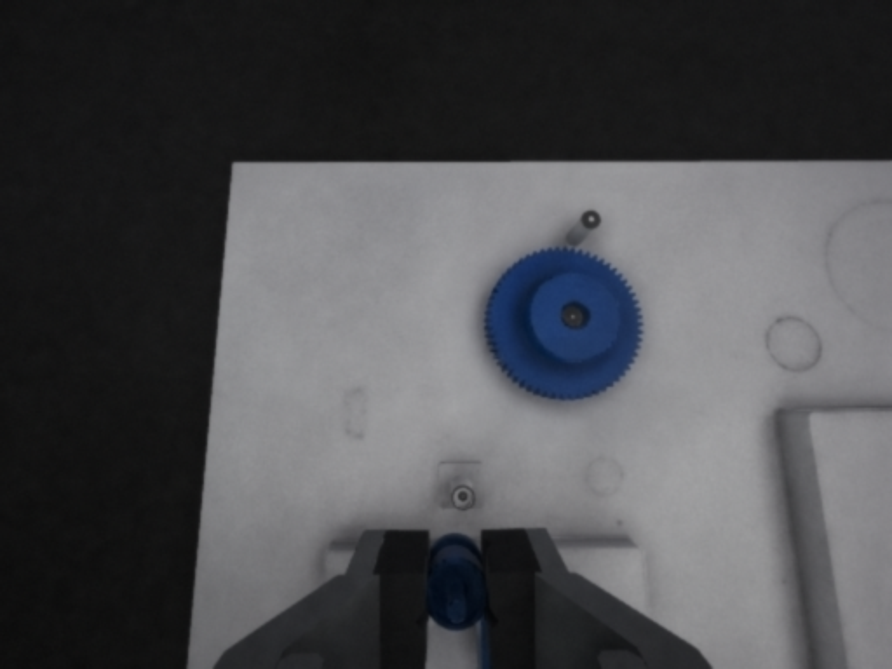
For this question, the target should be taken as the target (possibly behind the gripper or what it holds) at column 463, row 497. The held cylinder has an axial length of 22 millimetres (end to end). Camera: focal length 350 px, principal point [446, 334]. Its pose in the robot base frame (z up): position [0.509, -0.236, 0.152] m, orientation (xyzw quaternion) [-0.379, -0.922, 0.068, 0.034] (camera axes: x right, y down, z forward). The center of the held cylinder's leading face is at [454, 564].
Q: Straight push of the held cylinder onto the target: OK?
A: No. Swing the held cylinder's back end 6° further from the camera, pivoting on its leading end. Shift the held cylinder 5 mm to the right and 4 mm nearer to the camera. Then push it straight on.

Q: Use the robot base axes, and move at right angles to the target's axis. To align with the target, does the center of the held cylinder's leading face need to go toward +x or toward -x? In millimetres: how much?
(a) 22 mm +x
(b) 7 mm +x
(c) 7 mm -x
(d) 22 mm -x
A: c

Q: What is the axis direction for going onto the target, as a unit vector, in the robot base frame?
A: [0.00, 0.00, -1.00]

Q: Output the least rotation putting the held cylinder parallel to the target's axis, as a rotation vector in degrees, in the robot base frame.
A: [-5, 3, 0]

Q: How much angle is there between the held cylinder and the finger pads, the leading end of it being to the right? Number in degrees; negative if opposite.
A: 0

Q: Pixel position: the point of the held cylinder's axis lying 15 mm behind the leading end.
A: [455, 593]

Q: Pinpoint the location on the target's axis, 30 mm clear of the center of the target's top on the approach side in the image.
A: [470, 533]

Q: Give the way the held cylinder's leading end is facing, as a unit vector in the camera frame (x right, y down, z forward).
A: [0.01, 0.24, 0.97]

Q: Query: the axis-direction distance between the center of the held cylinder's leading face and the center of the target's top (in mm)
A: 35

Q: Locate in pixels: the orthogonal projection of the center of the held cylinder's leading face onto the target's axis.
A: [471, 542]

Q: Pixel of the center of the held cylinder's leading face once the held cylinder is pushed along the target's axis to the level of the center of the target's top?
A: [451, 513]
